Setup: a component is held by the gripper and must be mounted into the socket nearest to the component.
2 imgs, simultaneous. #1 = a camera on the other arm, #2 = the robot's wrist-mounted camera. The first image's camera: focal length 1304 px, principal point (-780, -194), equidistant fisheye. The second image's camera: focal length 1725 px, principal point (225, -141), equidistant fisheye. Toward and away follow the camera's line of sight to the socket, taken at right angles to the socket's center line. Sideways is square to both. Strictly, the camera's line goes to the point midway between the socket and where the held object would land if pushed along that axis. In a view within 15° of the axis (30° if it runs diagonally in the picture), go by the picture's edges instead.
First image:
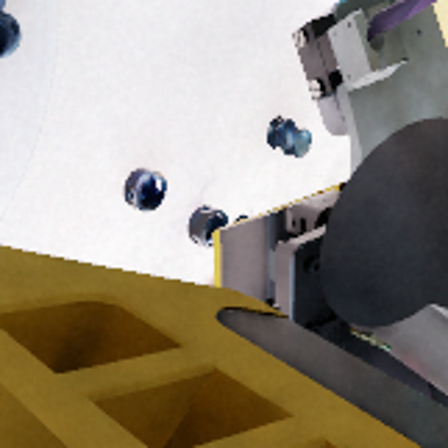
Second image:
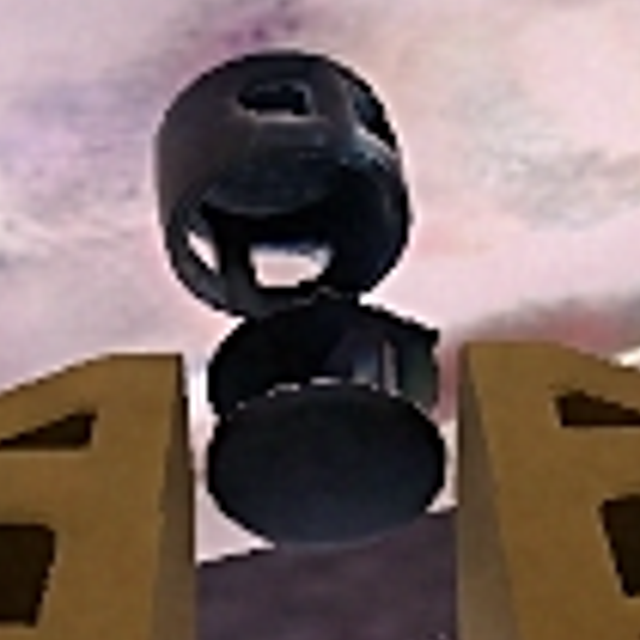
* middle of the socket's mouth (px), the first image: (215, 229)
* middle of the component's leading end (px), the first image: (240, 230)
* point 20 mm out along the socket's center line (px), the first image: (248, 240)
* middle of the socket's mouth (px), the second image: (291, 239)
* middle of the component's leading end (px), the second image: (323, 378)
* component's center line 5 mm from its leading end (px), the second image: (325, 444)
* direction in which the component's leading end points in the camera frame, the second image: [0.02, -0.50, 0.86]
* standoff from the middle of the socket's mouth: 15 mm
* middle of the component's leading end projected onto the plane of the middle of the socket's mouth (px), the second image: (285, 202)
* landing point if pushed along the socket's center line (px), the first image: (215, 222)

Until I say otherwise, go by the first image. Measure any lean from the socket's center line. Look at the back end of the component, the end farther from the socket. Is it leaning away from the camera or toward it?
Toward it

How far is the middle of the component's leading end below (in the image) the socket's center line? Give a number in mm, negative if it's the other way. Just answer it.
-3

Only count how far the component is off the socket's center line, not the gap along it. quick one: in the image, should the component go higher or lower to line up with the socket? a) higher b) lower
b

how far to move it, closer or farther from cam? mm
farther, 2 mm

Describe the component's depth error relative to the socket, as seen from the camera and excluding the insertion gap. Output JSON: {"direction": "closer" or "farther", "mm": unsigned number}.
{"direction": "closer", "mm": 2}
